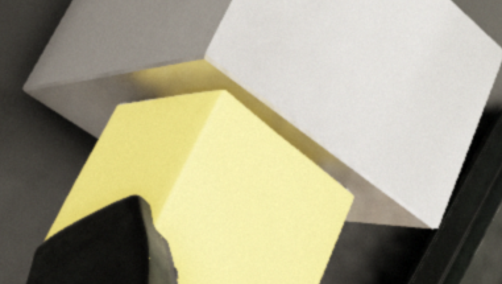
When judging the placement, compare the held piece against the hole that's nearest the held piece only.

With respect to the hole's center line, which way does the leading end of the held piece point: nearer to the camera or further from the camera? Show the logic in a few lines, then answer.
If it were straight, the held piece would be seen about 73° from end-on
It's seen about 70° from end-on
Its tail end leans 73 - 70 = 3° nearer to the camera, so its leading end points further from the camera
So: Further
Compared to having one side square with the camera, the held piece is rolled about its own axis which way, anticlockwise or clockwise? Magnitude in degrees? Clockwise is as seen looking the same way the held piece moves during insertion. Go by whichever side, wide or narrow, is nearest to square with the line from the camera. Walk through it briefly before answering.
Across its leading end, its midline runs from (166, 94) to (294, 195)
Square to the camera, that would run from (149, 107) to (318, 188)
So it's rolled about 33° clockwise
So: 33° clockwise
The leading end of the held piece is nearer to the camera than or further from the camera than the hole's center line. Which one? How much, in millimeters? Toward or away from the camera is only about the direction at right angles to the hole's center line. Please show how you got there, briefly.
Leading end at (233, 147), hole at (231, 146)
Gap along the axis ≈ 4.1 mm
Pushed straight in, it lands at (242, 128)
Its miss has a component of 20.8 px nearer to the camera
Scale that way ≈ 1.54 px/mm
Offset = 20.8 / 1.54 = 13.5 mm
So: 13.5 mm nearer
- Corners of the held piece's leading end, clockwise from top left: (116, 102), (225, 86), (358, 196), (239, 194)
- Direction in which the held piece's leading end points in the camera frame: [0.41, -0.84, 0.36]
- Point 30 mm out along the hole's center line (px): (167, 282)
